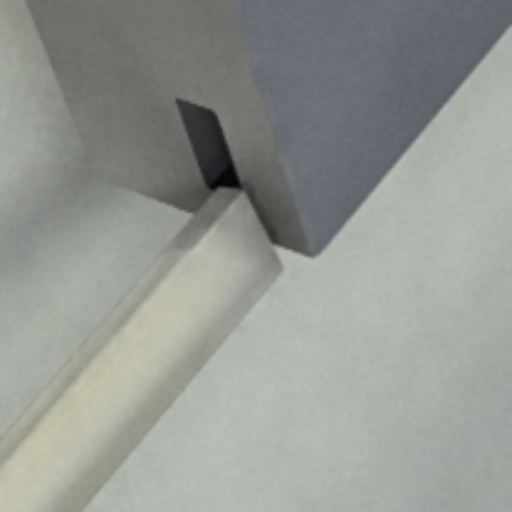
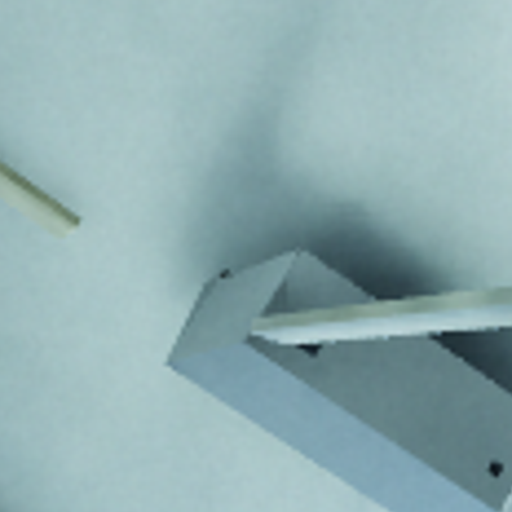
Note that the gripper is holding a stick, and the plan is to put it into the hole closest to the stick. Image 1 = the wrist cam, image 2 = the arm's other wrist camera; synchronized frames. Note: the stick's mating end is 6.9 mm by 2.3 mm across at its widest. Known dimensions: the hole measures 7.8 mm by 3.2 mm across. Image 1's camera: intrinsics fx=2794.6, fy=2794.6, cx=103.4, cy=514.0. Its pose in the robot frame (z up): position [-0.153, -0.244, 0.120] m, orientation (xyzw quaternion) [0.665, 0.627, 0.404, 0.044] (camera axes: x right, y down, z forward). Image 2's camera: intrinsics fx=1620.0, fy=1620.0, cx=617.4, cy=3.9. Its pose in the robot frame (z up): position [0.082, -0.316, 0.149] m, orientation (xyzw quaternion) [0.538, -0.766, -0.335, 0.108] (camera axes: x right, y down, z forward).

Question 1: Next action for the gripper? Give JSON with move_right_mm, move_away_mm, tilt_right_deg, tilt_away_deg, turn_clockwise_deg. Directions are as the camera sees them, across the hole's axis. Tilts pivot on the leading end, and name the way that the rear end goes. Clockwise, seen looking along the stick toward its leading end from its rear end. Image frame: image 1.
{"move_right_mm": -4.9, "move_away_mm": -2.2, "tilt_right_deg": 1, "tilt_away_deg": 4, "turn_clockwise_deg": 14}
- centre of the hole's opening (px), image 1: x=211, y=150
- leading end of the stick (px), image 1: x=251, y=228
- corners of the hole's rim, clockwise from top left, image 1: x=174, y=96, x=215, y=111, x=247, y=203, x=206, y=188
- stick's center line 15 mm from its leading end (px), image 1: x=104, y=395
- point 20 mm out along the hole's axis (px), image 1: x=6, y=385
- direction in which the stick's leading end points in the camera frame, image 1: [0.59, -0.69, 0.42]
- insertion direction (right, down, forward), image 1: [0.60, -0.72, 0.36]
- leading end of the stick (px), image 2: x=269, y=331
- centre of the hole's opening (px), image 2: x=300, y=335
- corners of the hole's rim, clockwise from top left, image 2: x=285, y=313, x=324, y=340, x=314, y=357, x=274, y=330
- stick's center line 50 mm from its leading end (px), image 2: x=406, y=319
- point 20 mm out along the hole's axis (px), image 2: x=346, y=323
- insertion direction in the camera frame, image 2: [-0.51, 0.26, 0.82]
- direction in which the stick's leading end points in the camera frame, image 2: [-0.54, 0.20, 0.82]
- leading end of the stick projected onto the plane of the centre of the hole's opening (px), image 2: x=267, y=332
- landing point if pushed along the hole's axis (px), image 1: x=261, y=217
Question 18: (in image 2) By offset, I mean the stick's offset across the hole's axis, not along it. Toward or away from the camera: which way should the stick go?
Away from the camera
